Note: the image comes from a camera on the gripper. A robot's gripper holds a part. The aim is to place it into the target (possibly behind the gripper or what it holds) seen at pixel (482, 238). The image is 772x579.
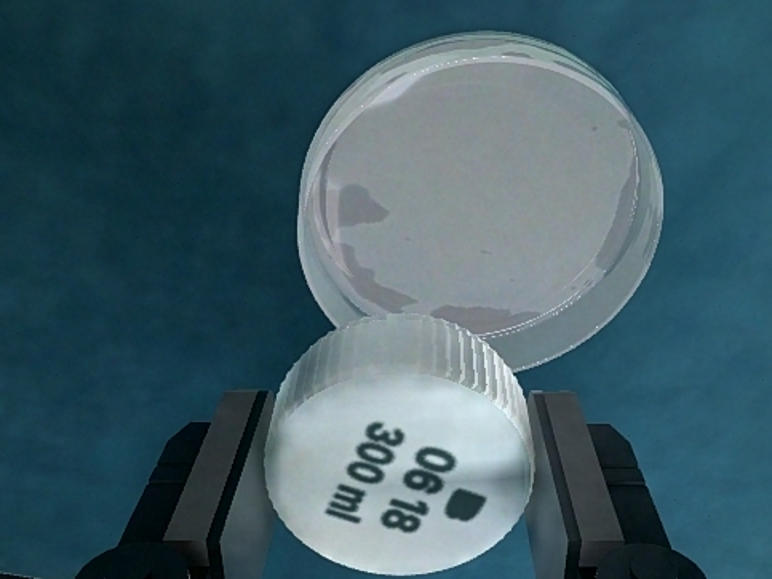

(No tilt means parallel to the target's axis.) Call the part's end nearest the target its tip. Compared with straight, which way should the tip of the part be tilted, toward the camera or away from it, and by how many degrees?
Toward the camera, 7°

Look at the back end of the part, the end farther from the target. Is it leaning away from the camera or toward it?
Toward it

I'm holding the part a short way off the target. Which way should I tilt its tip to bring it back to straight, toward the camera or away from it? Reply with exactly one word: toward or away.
toward

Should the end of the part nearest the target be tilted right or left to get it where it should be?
left

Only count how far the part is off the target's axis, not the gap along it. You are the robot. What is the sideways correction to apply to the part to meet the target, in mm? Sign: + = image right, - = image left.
+17.7 mm

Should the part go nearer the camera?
Yes

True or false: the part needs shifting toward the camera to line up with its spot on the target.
True

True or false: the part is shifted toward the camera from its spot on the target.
False
